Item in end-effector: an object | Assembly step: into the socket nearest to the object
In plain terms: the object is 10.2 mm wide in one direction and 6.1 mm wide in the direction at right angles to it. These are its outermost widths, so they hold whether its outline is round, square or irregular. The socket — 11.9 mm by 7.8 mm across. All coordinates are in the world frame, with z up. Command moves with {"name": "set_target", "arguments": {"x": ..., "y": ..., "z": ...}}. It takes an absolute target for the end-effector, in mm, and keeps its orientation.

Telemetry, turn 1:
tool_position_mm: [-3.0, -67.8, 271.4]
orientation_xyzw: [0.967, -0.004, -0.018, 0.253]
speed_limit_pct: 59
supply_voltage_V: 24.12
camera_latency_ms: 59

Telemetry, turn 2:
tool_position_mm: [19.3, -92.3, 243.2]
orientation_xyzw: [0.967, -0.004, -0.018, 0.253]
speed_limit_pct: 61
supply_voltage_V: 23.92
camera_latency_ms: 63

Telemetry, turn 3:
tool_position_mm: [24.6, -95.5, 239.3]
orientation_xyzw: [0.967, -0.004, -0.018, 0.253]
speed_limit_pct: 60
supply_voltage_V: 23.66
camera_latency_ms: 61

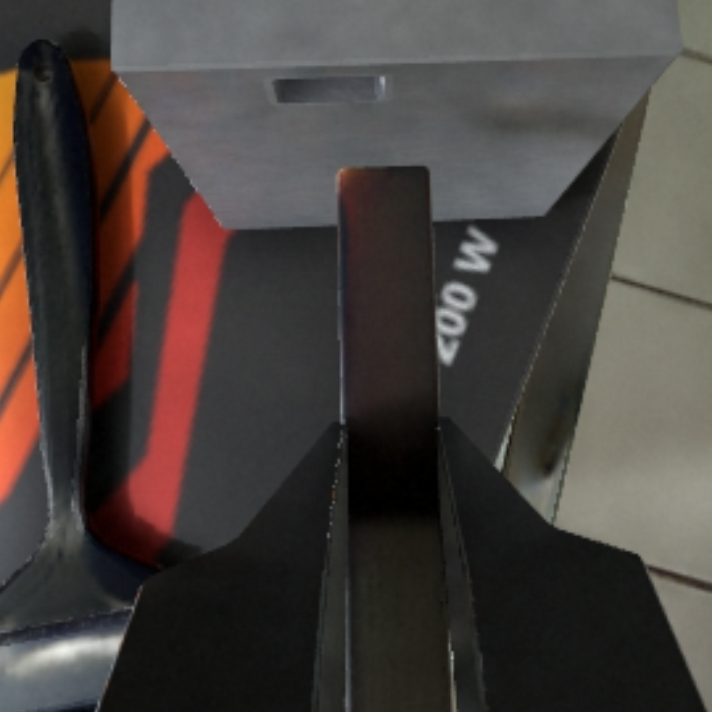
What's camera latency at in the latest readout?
61 ms
